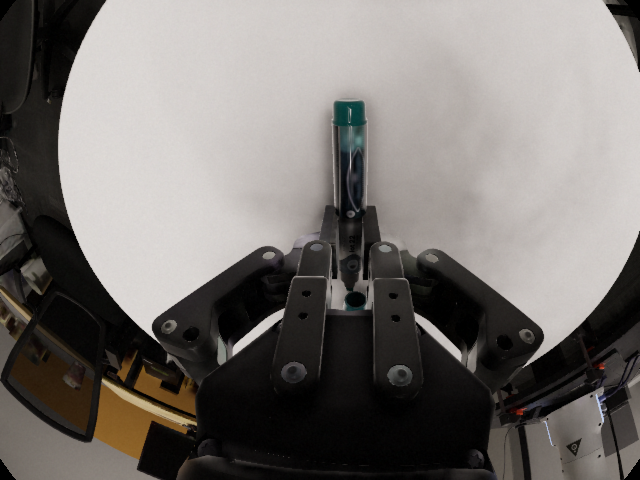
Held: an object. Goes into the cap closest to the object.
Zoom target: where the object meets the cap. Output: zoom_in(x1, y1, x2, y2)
zoom_in(280, 250, 380, 350)
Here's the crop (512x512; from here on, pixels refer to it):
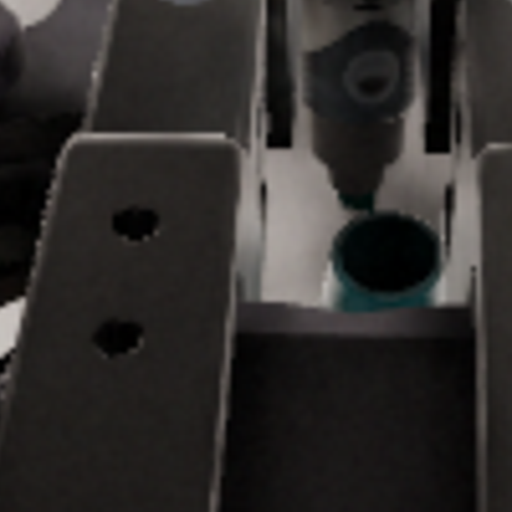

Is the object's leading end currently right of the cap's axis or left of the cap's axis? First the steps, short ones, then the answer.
Leading end at (361, 205), cap at (388, 253)
Gap along the axis ≈ 12.4 mm
Pushed straight in, it lands at (358, 263)
Its miss has a component of 28.6 px left
Scale that way ≈ 7.22 px/mm
Offset = 28.6 / 7.22 = 4.0 mm
Answer: left

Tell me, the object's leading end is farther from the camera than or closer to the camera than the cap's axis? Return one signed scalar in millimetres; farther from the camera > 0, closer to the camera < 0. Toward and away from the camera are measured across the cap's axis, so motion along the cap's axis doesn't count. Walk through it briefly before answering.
Leading end at (361, 205), cap at (388, 253)
Gap along the axis ≈ 12.4 mm
Pushed straight in, it lands at (358, 263)
Its miss has a component of 11.5 px closer to the camera
Scale that way ≈ 5.61 px/mm
Offset = 11.5 / 5.61 = 2.0 mm
Answer: -2.0
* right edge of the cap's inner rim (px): (437, 255)
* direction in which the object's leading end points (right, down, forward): [0.06, 0.77, 0.63]
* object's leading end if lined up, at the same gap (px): (392, 195)
